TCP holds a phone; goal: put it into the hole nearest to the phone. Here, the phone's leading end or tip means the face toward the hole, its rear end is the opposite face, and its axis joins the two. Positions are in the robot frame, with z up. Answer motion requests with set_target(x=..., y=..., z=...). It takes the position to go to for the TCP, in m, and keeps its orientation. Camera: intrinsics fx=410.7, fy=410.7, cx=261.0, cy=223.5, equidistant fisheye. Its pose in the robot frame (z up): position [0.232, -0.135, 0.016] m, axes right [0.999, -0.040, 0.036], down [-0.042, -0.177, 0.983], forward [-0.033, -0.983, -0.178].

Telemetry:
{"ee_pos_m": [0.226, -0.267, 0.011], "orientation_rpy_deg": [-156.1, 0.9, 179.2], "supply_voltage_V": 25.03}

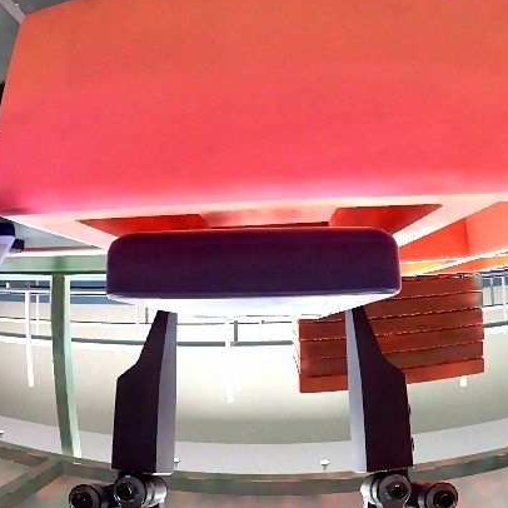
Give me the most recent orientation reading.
[-156.1, 0.9, 179.2]

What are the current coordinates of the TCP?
[0.226, -0.267, 0.011]

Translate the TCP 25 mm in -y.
set_target(x=0.226, y=-0.292, z=0.011)
